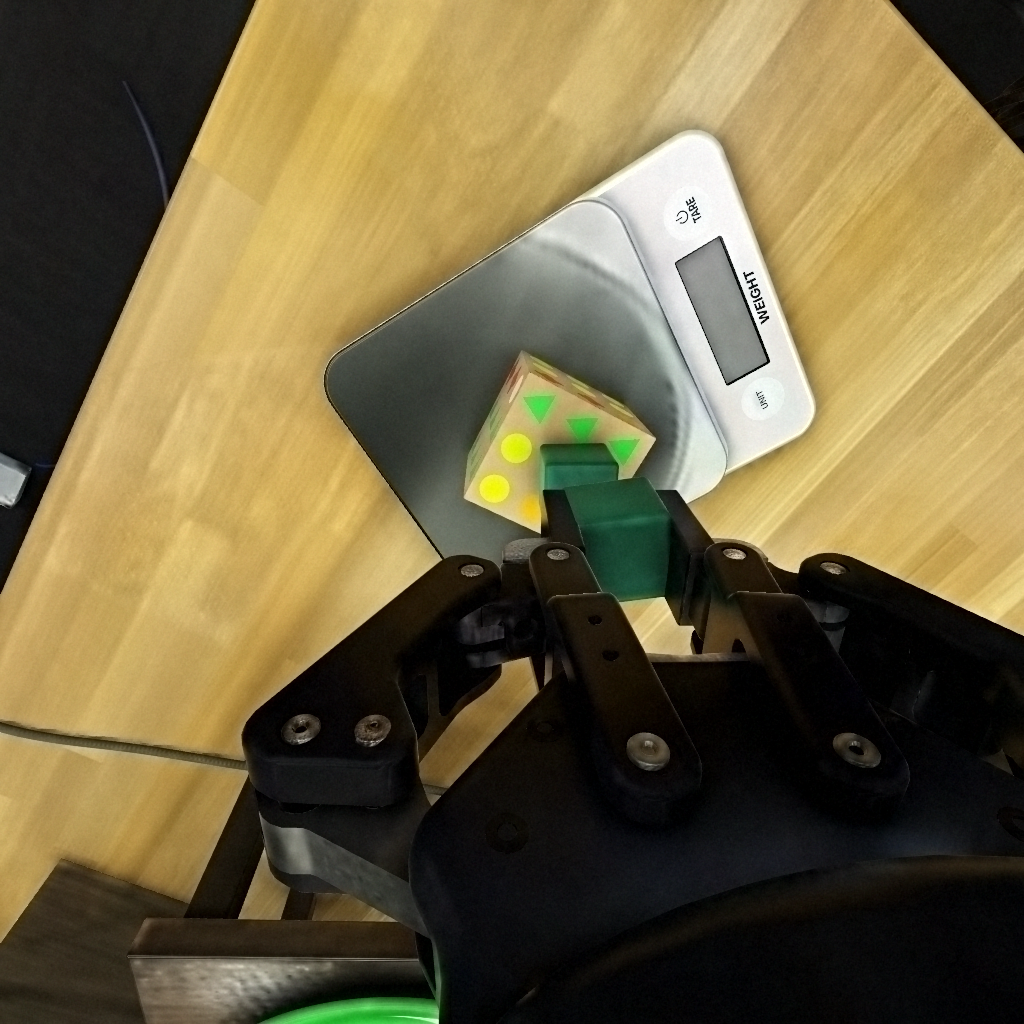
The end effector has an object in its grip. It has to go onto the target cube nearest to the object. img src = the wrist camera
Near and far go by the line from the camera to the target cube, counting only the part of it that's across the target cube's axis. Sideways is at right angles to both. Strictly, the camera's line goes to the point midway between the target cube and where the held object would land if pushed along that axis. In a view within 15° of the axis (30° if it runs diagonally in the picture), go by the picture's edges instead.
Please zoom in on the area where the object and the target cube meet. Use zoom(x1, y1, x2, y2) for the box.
zoom(490, 390, 700, 600)
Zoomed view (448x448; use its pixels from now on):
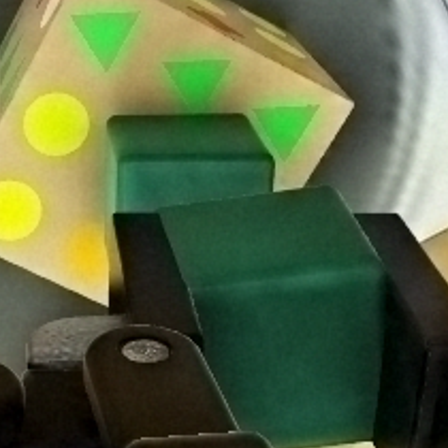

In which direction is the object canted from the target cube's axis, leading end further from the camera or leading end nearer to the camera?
nearer

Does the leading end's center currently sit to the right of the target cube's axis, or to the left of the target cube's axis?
right

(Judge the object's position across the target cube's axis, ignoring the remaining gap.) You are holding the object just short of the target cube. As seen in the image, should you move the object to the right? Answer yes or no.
No

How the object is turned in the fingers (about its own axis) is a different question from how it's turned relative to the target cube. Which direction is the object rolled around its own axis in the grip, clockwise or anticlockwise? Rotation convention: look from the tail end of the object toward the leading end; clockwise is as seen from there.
anticlockwise

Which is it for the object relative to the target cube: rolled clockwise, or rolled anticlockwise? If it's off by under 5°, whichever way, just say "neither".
anticlockwise

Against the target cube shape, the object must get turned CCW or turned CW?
CW

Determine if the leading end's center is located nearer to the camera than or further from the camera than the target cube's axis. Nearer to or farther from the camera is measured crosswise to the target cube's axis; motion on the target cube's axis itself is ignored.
nearer

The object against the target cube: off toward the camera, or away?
toward the camera

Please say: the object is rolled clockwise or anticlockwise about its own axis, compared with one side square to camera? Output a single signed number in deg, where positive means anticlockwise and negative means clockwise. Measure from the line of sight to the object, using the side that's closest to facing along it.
-15

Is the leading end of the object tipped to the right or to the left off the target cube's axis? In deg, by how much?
1° right

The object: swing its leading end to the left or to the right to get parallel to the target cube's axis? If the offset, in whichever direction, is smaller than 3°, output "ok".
ok
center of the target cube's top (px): (194, 232)
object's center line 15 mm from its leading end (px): (267, 327)
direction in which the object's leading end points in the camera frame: [-0.02, -0.43, 0.90]
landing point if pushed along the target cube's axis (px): (212, 197)
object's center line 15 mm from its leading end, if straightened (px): (269, 323)
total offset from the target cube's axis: 0.0065 m
